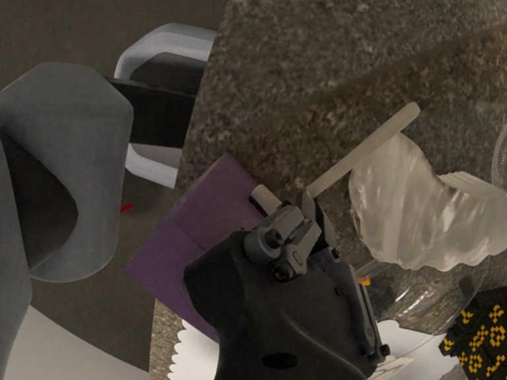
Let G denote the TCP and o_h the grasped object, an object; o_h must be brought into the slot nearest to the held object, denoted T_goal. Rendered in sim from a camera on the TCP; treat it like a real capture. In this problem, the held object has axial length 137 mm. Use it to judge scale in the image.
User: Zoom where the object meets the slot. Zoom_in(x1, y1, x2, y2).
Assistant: zoom_in(200, 70, 480, 350)
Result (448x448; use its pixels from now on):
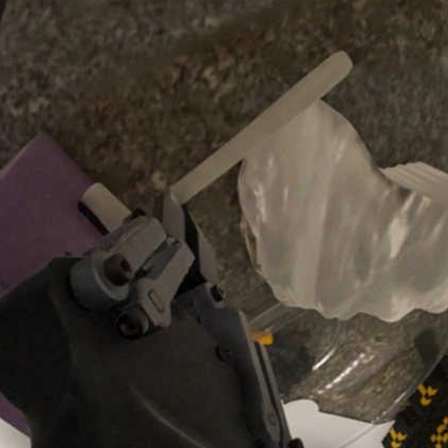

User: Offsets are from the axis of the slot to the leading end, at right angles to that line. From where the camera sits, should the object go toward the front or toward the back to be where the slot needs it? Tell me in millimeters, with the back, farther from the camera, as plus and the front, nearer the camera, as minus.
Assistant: +10.7 mm

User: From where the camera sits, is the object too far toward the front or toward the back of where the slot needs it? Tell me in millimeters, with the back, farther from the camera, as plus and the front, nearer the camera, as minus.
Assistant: -10.7 mm

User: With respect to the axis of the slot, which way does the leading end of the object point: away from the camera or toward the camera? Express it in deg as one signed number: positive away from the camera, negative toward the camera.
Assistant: -1

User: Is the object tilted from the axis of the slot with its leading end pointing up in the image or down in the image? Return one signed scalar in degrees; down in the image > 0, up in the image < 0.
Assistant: -1
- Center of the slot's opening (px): [115, 242]
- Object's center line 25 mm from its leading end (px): [160, 208]
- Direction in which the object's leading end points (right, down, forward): [-0.74, 0.60, 0.29]
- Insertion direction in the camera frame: [-0.73, 0.61, 0.30]

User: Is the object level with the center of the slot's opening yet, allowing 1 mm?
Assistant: No
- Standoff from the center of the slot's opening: 4.9 mm
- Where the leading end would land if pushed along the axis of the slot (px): [110, 246]
